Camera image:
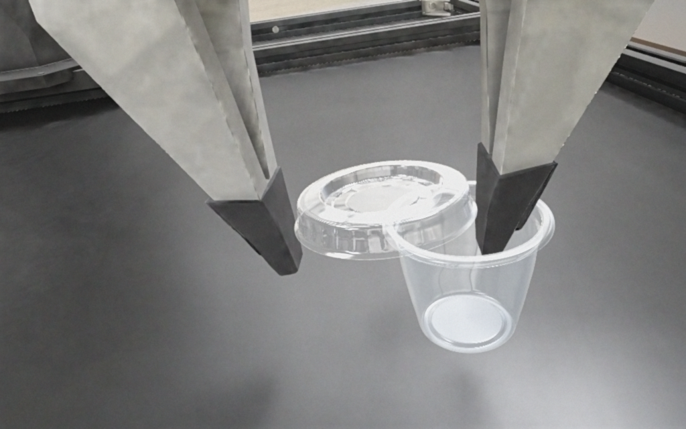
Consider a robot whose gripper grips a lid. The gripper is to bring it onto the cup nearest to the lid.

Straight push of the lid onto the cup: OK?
No. Swing the lid's tail end 4.2 degrees to the near side, pivoting on its lower end. Move the lid 20.8 mm right and 2.4 mm to the far side. Then slide it straight on.

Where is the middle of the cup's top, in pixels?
(465, 215)

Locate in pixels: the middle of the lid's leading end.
(384, 214)

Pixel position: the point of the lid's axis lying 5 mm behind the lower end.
(382, 197)

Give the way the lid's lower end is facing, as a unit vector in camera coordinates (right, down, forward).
[0.14, 0.91, 0.40]

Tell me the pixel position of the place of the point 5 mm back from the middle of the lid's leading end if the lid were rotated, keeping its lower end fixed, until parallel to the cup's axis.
(382, 197)

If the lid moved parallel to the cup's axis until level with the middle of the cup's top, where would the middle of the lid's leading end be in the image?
(385, 224)

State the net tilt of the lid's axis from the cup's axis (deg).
4.5
